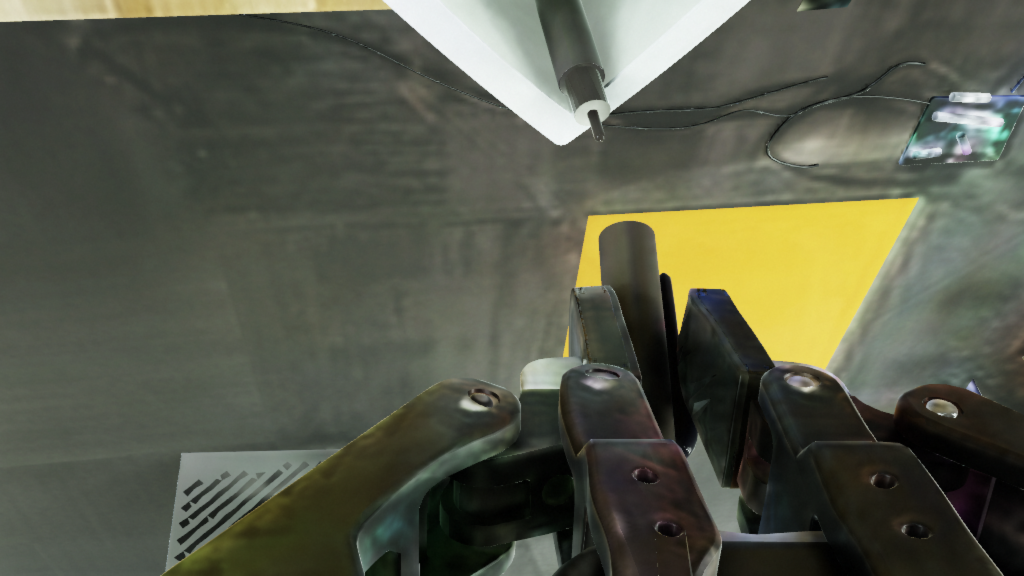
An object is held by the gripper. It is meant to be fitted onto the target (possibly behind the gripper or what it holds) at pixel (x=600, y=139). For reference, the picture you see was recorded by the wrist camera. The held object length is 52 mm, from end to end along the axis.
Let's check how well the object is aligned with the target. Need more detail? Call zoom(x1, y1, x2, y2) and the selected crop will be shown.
zoom(490, 50, 790, 350)
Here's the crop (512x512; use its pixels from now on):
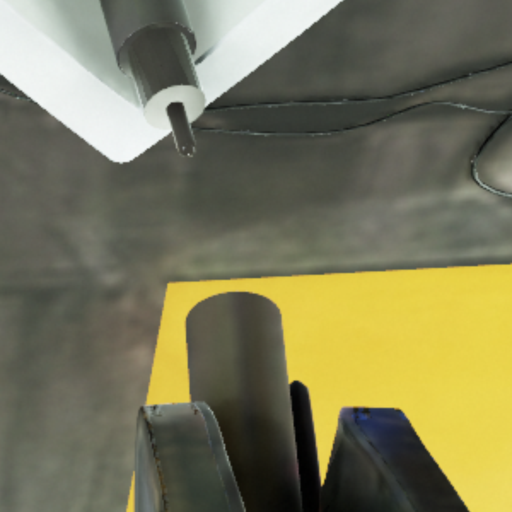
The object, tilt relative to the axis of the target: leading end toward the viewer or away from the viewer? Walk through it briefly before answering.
If it were straight, the object would be seen about 47° from end-on
It's seen about 55° from end-on
Its tail end leans 55 - 47 = 8° away from the viewer, so its leading end points toward the viewer
Final answer: toward
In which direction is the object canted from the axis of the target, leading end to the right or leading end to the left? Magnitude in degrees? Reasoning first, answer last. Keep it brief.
Leading end at [232, 318]
20 mm back along its center line: [245, 451]
If it were straight, that would be at [270, 434]
The difference has a component of 29.7 px to the left
At about 8.33 px/mm, that's 29.7 / 8.33 = 3.6 mm
Its tail end leans asin(3.6 / 20) = 10° that way, so its leading end points to the right
Final answer: right, 10°
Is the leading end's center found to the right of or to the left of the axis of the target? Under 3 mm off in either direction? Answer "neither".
neither
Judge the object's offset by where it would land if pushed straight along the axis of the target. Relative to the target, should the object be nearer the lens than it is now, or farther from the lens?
Nearer
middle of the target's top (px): [188, 152]
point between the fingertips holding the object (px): [252, 479]
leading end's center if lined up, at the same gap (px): [236, 296]
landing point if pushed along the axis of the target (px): [186, 175]
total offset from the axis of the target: 4.0 mm
